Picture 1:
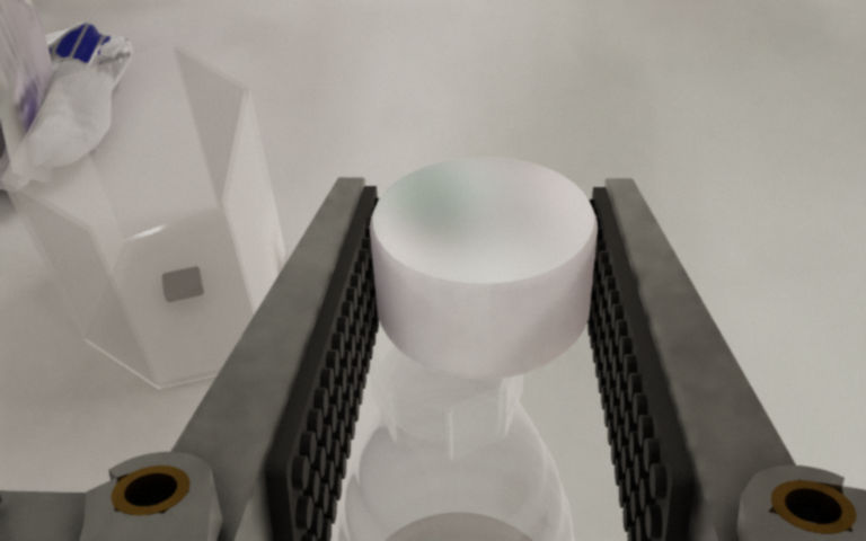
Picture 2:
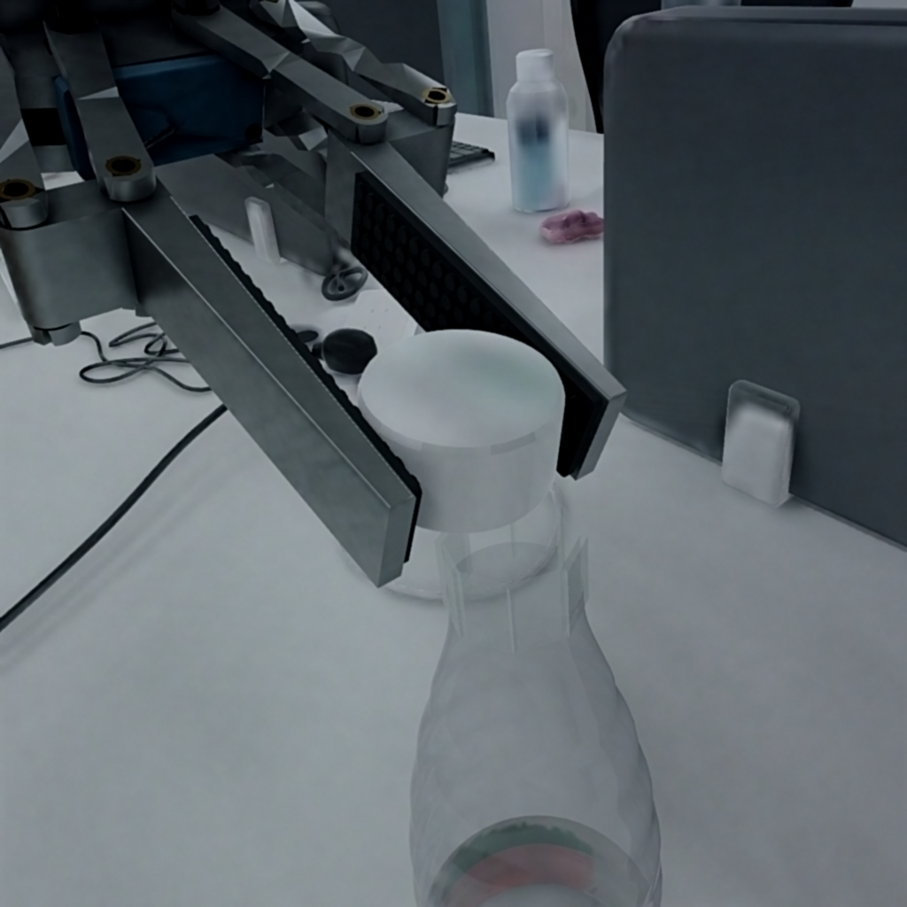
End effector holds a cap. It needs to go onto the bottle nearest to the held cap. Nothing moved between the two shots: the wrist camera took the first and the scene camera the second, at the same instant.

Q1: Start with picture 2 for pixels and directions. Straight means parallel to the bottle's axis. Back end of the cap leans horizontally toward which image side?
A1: Right
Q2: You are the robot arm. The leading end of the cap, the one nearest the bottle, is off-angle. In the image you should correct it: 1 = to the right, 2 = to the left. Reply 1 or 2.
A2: 1
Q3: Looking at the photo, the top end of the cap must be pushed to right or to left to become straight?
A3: left
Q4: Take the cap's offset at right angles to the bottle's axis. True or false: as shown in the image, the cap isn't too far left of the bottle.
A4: False
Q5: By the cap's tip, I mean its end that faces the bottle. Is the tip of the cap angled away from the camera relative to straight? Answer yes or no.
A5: yes
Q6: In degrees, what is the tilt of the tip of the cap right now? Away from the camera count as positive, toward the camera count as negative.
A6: +8°
